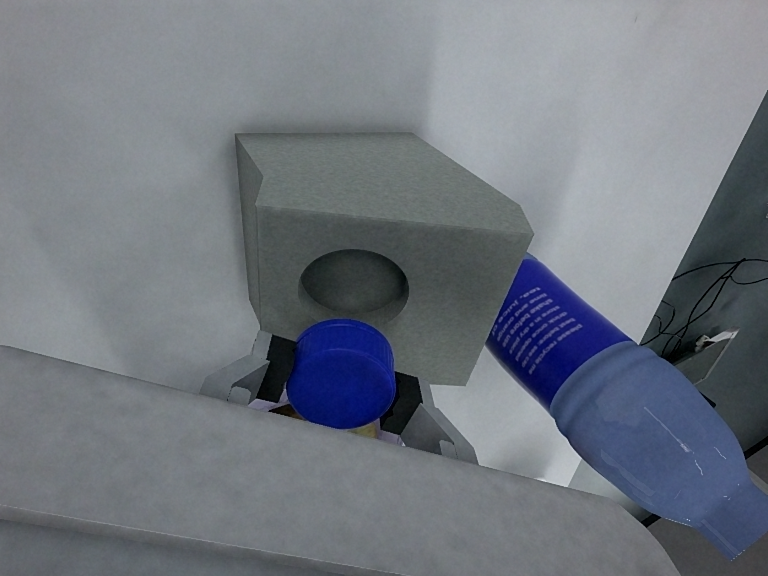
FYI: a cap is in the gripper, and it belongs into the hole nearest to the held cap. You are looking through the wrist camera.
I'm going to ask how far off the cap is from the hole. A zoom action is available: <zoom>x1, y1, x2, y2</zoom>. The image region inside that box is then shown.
<zoom>220, 190, 470, 440</zoom>
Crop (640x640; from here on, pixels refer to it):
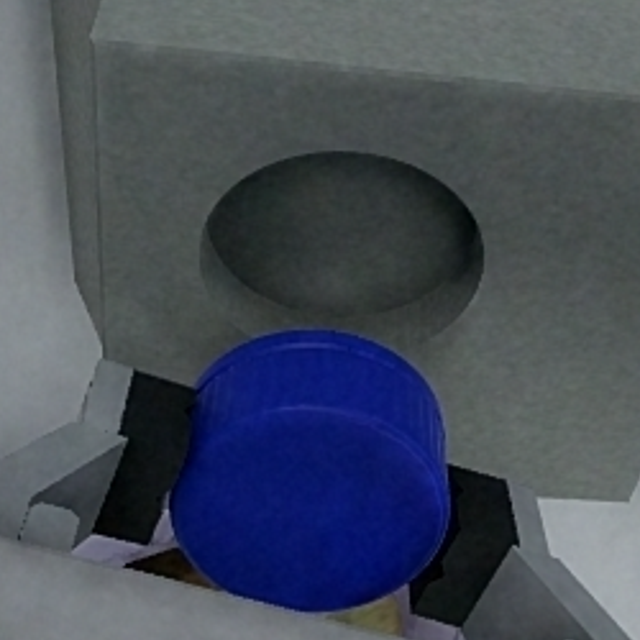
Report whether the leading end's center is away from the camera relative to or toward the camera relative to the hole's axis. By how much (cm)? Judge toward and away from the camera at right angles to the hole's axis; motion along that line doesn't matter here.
Away, 1.7 cm
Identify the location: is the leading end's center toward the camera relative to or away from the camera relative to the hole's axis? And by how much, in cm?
Away, 1.7 cm
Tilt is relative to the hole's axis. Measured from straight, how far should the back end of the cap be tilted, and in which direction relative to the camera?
12.1°, away from the camera
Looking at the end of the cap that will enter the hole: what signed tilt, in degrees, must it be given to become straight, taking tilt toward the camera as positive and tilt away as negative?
12.1°
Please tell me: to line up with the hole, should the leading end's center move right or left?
Right
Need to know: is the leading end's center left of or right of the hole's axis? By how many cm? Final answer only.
Left, 0.4 cm
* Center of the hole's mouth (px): (341, 264)
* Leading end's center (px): (312, 436)
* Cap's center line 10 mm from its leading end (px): (310, 480)
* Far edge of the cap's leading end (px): (311, 535)
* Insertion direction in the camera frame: [-0.05, -0.67, 0.74]
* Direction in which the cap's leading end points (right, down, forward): [-0.06, -0.50, 0.86]
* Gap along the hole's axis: 2.1 cm
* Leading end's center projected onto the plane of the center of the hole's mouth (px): (315, 338)
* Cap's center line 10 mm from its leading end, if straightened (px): (311, 490)
